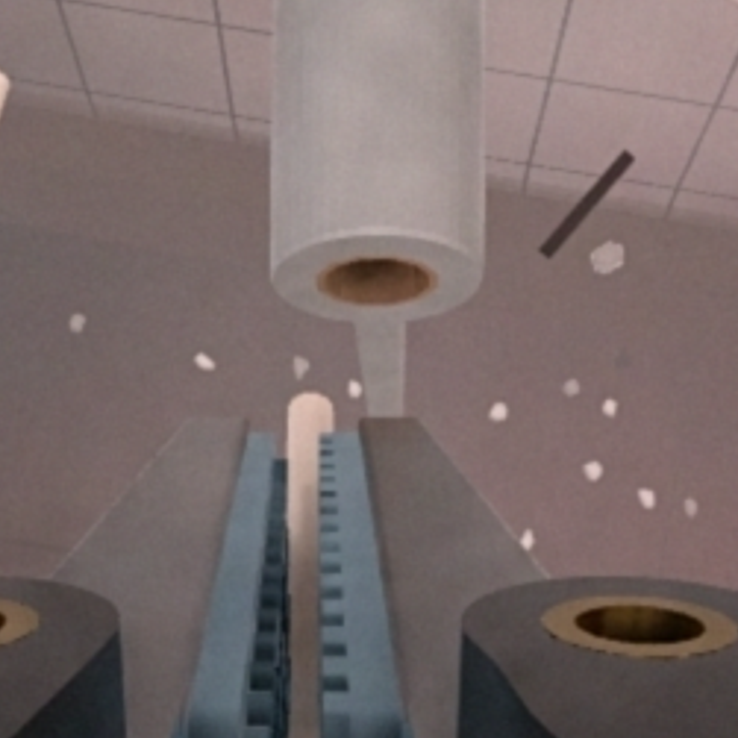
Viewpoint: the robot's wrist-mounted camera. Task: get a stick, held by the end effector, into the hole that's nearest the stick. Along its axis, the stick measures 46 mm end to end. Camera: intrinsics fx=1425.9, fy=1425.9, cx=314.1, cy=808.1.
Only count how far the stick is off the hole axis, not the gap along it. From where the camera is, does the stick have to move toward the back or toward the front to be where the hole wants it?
front
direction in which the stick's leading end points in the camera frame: [0.01, -0.86, 0.51]
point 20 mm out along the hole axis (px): (375, 494)
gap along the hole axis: 11 mm
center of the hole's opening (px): (376, 282)
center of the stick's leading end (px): (310, 405)
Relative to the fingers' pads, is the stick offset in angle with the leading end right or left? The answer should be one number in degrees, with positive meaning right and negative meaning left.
0.8
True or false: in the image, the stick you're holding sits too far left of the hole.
True
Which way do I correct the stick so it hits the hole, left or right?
right
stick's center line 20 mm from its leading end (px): (307, 569)
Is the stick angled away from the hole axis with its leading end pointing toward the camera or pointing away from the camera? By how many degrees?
away, 28.0°
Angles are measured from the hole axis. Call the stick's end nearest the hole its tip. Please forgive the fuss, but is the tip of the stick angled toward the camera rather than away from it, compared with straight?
No
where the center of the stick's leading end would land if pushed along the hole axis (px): (311, 290)
